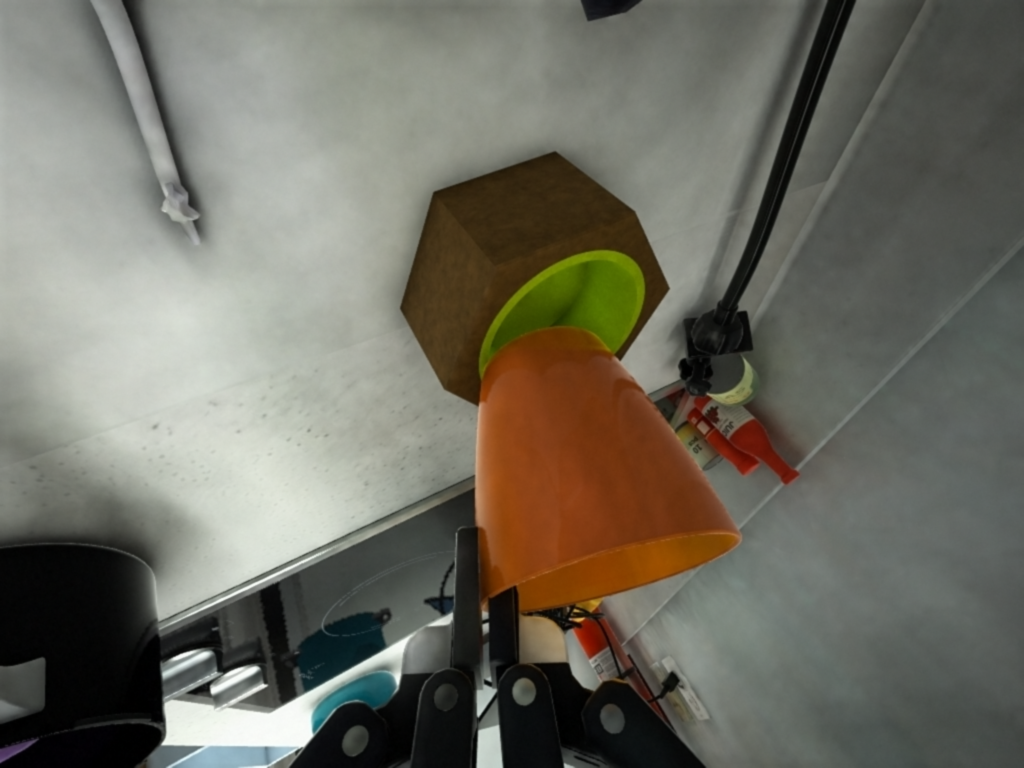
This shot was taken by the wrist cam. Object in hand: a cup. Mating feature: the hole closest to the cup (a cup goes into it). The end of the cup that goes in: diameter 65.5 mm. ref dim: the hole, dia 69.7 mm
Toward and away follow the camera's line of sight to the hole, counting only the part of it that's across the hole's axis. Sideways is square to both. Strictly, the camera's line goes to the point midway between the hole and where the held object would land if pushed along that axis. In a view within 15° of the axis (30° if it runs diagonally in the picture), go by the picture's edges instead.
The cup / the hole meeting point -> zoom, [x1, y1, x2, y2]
[340, 120, 810, 590]
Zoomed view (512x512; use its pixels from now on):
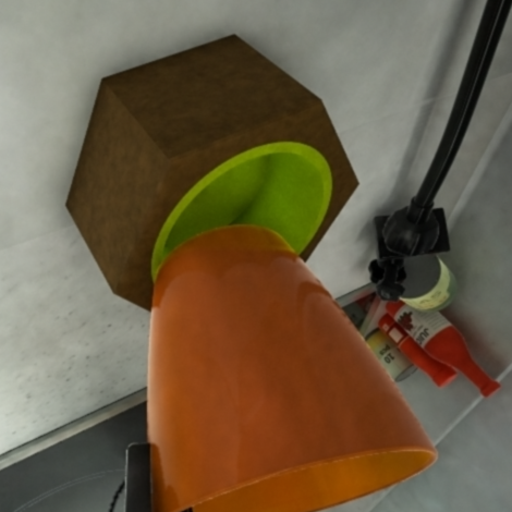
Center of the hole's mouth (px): [245, 236]
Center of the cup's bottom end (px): [221, 269]
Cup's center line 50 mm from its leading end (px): [262, 398]
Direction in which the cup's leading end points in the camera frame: [-0.21, -0.81, 0.55]
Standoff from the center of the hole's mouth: 7.3 mm
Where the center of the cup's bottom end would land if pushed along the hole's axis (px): [211, 255]

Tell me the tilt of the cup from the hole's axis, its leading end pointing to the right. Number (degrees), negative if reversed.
+16

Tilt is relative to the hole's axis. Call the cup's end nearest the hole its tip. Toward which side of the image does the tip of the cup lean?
Right
